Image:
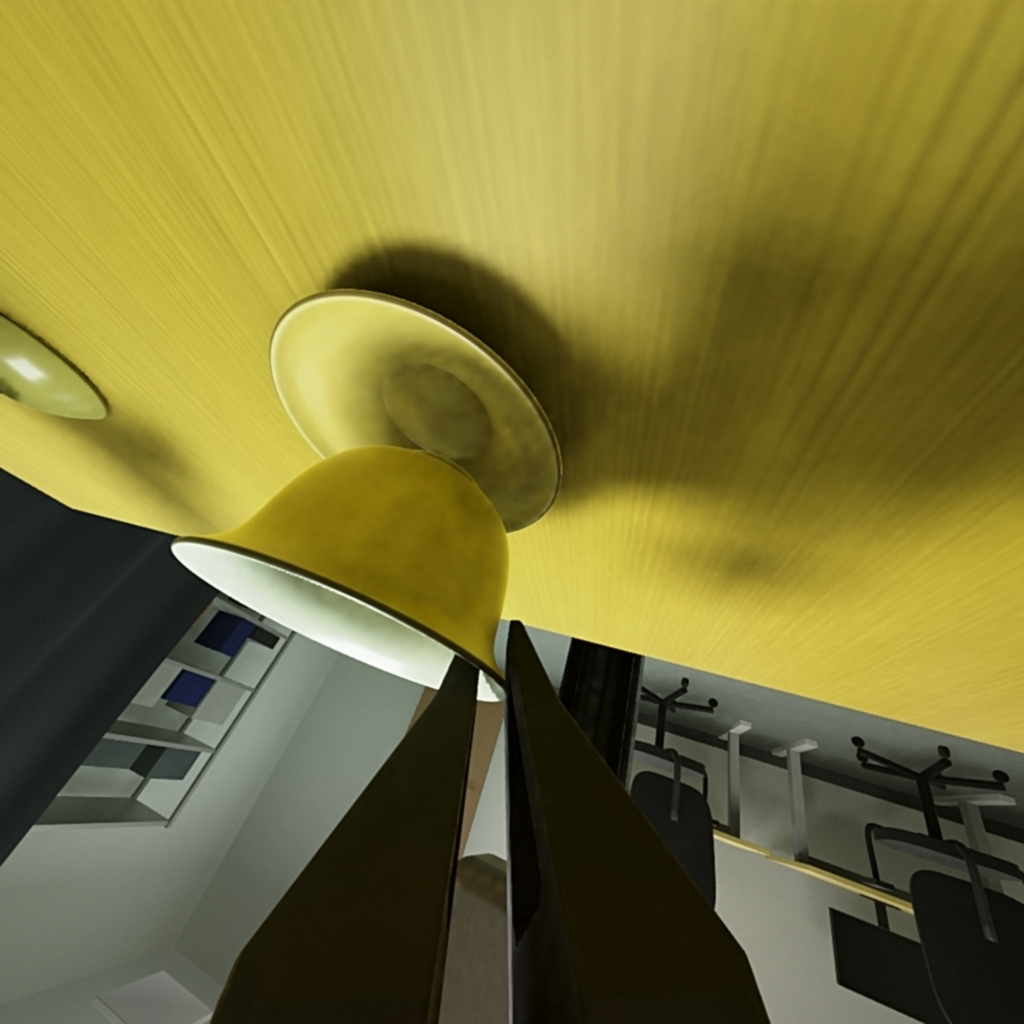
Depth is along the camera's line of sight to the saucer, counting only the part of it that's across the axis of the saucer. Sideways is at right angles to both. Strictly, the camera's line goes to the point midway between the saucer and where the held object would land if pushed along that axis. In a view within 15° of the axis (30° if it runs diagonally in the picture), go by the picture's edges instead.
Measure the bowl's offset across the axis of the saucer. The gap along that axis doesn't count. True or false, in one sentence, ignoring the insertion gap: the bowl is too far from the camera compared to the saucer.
True, it is too far from the camera.
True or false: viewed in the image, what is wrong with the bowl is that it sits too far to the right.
True
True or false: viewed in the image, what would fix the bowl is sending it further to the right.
False
